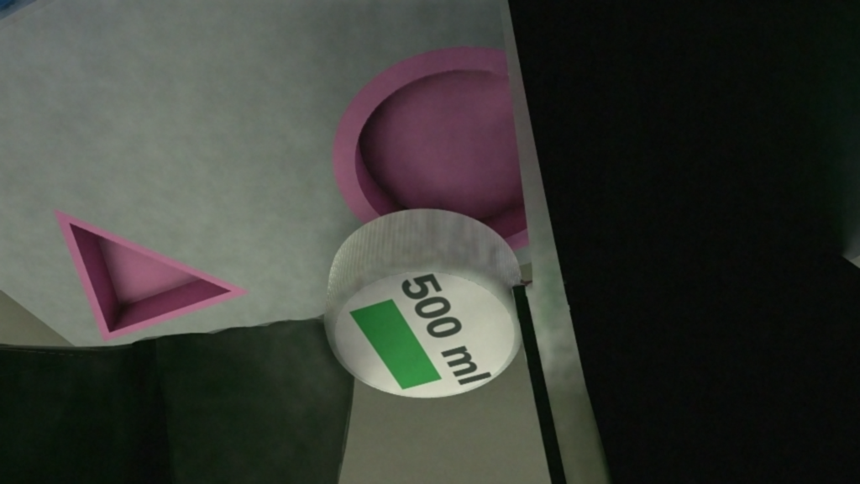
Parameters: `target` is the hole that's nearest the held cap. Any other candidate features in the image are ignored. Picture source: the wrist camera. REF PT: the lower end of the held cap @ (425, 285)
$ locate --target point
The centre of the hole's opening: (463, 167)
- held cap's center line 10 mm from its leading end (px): (424, 328)
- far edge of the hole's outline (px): (463, 245)
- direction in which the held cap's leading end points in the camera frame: [0.01, -0.63, 0.78]
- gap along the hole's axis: 14.1 mm
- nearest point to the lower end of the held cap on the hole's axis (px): (466, 222)
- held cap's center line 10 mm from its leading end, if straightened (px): (424, 331)
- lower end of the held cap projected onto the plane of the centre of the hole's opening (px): (426, 230)
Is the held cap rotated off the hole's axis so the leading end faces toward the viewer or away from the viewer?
away
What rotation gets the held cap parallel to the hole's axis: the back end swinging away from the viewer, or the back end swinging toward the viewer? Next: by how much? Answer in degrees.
away, 5°
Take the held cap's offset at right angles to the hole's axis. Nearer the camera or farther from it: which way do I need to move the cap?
Nearer the camera.
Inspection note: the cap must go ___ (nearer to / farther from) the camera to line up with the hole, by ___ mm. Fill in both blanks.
Nearer to, 14.5 mm
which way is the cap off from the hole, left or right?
left
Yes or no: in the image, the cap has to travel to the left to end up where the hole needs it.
No
